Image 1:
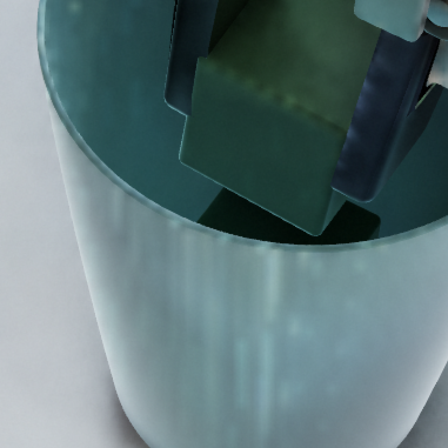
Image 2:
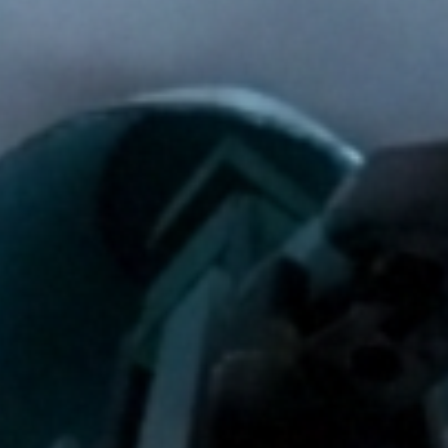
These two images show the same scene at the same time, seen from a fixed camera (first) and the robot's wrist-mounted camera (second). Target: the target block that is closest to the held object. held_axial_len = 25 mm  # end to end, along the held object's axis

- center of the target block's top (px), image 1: x=277, y=234
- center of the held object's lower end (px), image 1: x=286, y=150
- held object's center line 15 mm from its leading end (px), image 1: x=301, y=88
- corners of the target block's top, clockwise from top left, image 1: x=248, y=148, x=384, y=214, x=307, y=324, x=168, y=254
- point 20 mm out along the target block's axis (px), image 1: x=285, y=156
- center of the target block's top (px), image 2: x=233, y=247
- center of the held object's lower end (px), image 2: x=247, y=281
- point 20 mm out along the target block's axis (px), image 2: x=227, y=281
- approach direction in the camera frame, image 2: [0.05, -0.29, 0.96]
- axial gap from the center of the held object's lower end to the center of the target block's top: 17.4 mm
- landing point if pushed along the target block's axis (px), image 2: x=250, y=251
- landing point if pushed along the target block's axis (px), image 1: x=279, y=217
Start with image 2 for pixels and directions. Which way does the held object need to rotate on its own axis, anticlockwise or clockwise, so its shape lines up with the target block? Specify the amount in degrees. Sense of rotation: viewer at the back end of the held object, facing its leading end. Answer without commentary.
0°
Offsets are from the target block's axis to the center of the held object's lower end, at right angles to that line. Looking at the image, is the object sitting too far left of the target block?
No
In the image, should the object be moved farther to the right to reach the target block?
No
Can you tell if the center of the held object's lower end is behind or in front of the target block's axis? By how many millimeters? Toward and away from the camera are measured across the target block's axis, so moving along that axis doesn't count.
0.4 mm behind
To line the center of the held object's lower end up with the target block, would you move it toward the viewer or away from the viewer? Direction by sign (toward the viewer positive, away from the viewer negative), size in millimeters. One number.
+0.4
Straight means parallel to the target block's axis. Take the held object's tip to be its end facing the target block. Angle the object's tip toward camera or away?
away
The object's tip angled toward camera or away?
toward
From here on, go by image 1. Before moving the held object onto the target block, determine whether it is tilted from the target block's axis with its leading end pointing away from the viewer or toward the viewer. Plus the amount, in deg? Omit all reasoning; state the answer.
1° toward
